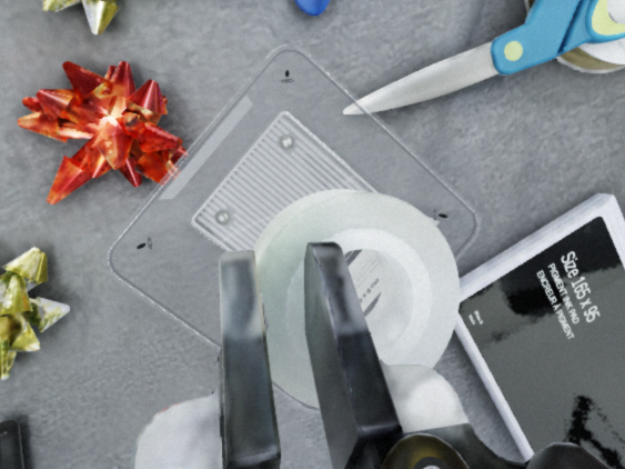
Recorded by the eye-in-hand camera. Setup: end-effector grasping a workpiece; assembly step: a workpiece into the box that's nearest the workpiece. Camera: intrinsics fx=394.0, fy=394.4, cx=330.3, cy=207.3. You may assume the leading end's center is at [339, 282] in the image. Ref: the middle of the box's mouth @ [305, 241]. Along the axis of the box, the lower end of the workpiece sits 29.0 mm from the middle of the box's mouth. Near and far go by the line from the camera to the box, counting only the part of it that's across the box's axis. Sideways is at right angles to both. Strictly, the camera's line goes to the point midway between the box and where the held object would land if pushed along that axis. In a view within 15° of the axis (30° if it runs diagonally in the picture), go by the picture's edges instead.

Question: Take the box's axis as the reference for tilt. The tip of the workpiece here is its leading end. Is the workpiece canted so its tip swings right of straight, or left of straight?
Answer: Left
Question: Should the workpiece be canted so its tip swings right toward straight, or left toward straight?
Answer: Right
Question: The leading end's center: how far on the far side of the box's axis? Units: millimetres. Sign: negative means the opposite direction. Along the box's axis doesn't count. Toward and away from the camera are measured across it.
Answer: 8.0
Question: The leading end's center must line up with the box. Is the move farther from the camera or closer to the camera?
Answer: Closer
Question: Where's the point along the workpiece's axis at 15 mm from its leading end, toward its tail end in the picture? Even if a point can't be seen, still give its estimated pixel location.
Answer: [355, 298]
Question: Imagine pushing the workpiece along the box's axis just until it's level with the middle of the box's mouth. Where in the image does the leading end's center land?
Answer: [325, 256]
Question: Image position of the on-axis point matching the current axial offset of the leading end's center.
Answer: [314, 264]
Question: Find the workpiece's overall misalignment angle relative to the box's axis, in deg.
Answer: 6°
